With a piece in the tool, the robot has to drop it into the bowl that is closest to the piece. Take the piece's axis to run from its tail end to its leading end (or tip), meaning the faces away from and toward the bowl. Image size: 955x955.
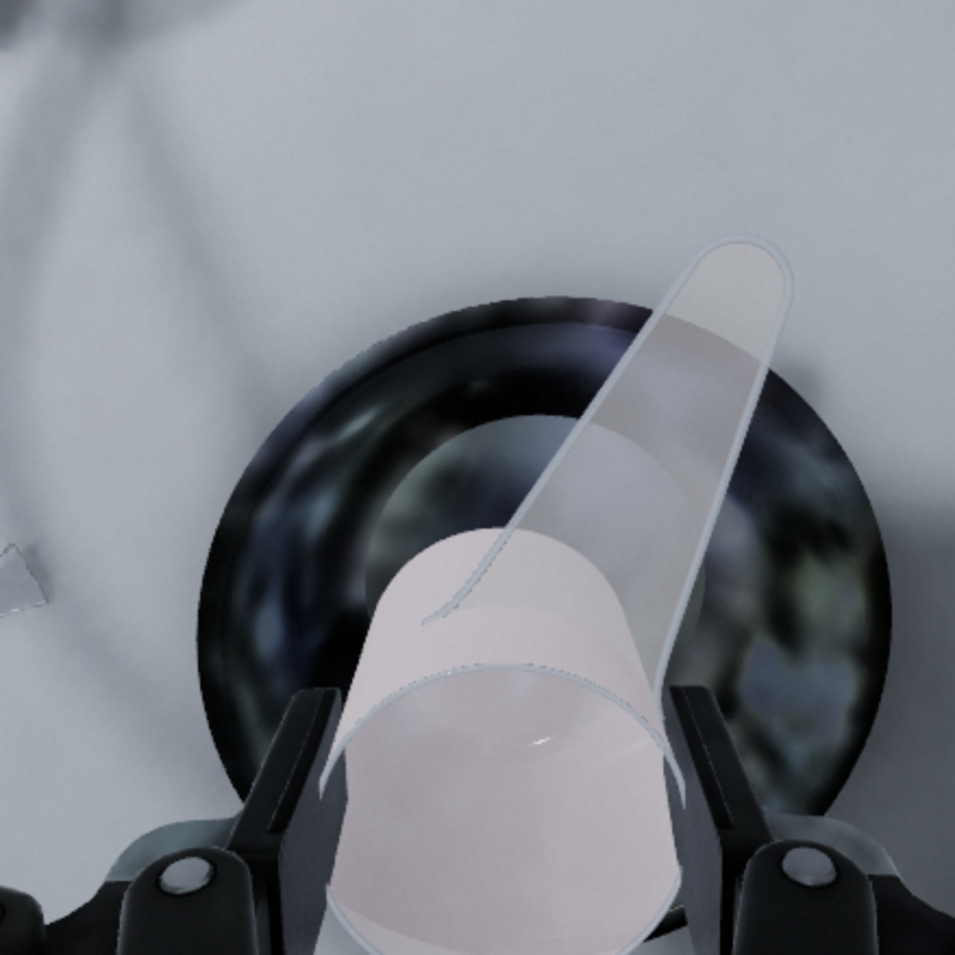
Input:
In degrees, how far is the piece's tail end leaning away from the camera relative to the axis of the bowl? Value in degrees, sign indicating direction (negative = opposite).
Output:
3.2
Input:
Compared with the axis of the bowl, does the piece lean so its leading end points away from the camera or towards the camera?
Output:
Towards
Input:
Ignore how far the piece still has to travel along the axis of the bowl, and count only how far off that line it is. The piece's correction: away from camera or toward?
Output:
Away from the camera.
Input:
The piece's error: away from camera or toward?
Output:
Toward the camera.
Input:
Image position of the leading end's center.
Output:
(499, 641)
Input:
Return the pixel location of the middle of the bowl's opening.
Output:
(553, 643)
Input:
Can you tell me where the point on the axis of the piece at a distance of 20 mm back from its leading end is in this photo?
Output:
(499, 708)
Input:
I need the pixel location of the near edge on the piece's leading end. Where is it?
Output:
(475, 526)
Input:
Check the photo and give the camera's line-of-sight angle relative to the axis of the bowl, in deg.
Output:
26.4
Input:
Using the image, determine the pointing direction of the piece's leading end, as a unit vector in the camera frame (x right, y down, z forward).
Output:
[-0.01, -0.21, 0.98]
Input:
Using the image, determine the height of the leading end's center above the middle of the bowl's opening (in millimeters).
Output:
14.0
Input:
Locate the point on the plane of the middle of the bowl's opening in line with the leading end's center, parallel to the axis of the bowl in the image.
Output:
(494, 607)
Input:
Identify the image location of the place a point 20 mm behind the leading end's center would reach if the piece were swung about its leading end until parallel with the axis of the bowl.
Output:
(506, 700)
